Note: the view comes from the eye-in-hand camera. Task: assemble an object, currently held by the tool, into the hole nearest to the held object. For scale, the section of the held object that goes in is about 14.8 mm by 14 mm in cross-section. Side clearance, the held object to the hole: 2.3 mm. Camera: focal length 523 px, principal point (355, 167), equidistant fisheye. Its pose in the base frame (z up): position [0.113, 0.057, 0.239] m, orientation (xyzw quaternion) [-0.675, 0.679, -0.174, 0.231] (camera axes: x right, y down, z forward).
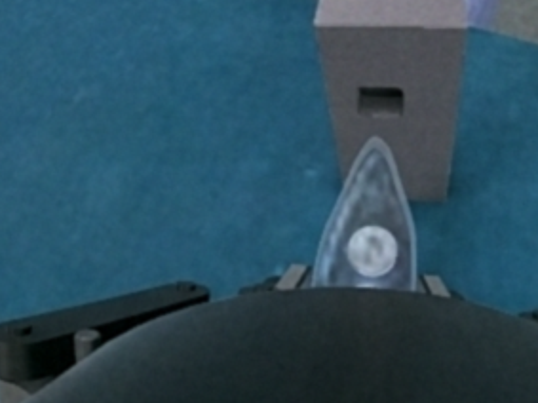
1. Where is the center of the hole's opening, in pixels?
(379, 102)
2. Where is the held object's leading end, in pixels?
(375, 143)
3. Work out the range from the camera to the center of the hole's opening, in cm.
21.1 cm
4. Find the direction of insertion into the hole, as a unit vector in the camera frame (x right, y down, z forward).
[0.10, -0.84, 0.54]
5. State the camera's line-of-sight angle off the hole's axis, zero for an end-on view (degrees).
50
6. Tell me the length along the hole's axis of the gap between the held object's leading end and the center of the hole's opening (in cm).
2.04
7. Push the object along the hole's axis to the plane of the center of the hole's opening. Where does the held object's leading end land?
(379, 102)
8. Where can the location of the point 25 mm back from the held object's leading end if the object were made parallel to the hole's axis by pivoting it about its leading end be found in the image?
(370, 200)
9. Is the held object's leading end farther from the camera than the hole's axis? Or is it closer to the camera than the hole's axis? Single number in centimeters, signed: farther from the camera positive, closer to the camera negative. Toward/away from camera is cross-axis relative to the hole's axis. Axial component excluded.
-0.03
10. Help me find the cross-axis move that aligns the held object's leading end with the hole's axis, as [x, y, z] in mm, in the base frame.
[0.0, 0.0, -0.3]
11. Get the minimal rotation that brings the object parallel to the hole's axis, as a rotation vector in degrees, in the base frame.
[0, 5, 0]
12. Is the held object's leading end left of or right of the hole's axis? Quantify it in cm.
0.00 cm
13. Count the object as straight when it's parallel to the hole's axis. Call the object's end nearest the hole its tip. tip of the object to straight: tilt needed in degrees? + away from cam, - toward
+5°
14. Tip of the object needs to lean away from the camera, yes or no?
Yes
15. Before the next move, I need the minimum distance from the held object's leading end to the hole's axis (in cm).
0.03
